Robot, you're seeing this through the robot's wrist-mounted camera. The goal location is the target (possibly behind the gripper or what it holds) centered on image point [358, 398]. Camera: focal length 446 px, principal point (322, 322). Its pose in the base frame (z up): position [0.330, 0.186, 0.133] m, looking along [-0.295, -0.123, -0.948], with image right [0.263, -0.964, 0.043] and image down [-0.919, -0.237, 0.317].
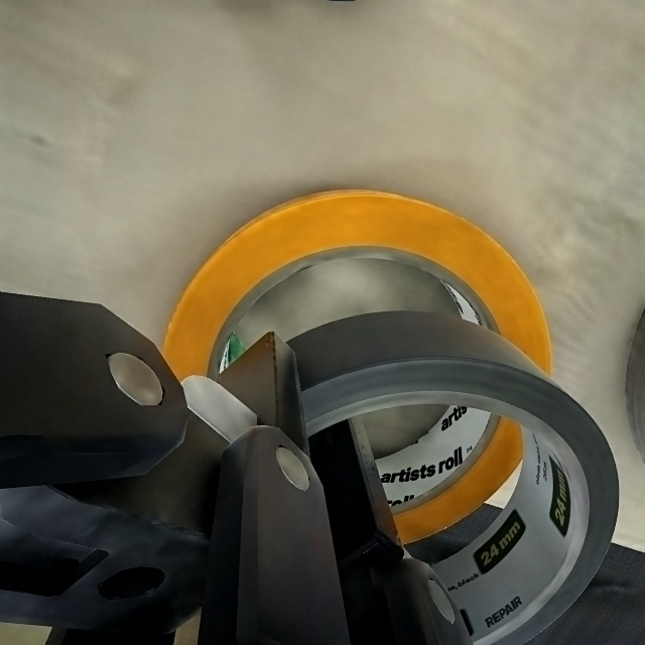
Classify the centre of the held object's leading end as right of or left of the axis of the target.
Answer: Right
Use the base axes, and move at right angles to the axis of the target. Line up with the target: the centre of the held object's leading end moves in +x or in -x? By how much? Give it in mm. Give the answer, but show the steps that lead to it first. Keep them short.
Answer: Move right ≈ -1.2 mm, along [0.50, -0.87, 0.00]
Move away from the camera ≈ -18.9 mm, along [-0.87, -0.50, 0.00]
x: -1.2 × 0.5 + -18.9 × -0.87 = 15.8 mm
Final answer: +x, 15.8 mm
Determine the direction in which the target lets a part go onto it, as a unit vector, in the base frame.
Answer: [0.00, 0.00, -1.00]
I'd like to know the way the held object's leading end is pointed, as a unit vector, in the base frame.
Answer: [0.06, 0.06, -1.00]
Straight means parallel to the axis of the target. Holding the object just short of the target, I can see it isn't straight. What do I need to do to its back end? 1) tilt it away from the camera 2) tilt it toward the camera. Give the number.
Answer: 2
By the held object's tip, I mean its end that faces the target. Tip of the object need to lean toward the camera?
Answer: No
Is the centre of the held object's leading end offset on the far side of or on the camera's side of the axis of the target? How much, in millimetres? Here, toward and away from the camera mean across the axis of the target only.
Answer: Far side, 18.9 mm
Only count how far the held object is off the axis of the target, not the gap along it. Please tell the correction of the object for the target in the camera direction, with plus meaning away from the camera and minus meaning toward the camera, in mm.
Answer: -18.9 mm
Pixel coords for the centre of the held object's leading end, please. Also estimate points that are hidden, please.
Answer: (383, 475)
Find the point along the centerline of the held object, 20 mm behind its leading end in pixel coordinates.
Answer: (402, 538)
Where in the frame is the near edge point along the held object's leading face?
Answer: (342, 315)
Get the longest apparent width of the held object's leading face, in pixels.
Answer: 359 px
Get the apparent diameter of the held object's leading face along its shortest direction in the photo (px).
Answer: 283 px
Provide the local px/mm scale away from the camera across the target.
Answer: 3.3
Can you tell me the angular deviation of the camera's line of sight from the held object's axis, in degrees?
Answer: 43 deg
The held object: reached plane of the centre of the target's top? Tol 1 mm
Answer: No
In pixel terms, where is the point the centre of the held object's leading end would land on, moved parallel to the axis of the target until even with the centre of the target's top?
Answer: (377, 454)
